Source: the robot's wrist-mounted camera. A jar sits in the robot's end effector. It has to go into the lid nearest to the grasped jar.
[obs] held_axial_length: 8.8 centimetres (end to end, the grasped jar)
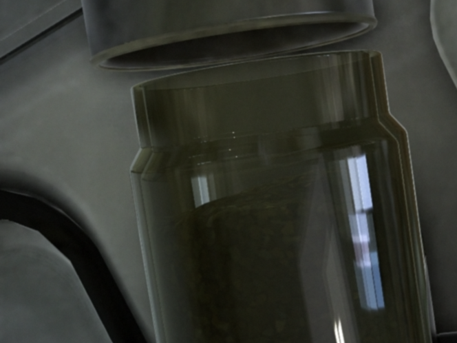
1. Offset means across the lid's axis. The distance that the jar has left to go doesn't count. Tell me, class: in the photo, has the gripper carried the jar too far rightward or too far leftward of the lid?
It has carried it too far rightward.

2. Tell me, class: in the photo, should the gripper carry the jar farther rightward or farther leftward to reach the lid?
It should carry it farther leftward.
